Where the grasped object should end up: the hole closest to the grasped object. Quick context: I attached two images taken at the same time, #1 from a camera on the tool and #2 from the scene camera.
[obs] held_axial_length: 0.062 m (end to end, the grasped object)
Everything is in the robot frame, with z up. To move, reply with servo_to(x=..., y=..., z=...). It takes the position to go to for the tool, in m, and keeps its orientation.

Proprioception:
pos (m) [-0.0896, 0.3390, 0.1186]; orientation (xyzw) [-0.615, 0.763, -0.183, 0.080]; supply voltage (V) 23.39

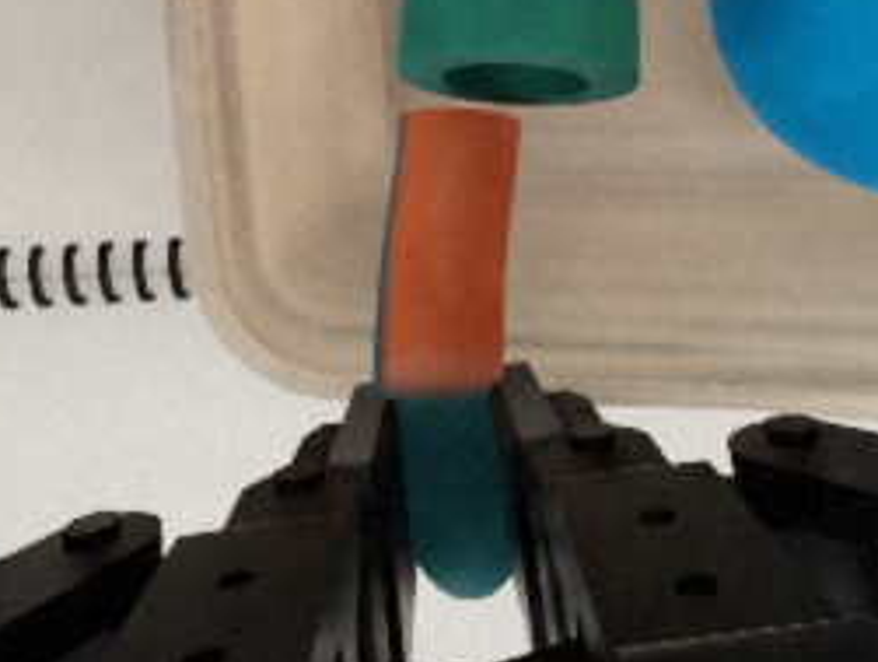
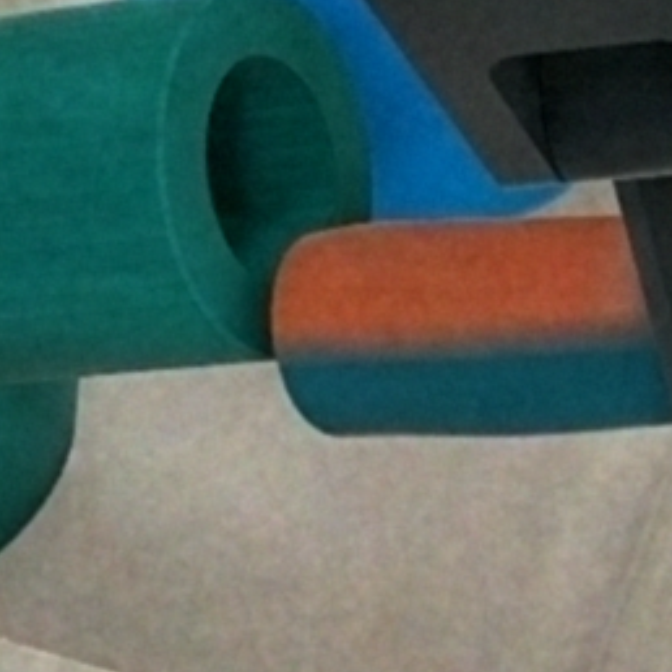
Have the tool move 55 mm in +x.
servo_to(x=-0.0346, y=0.3390, z=0.1186)
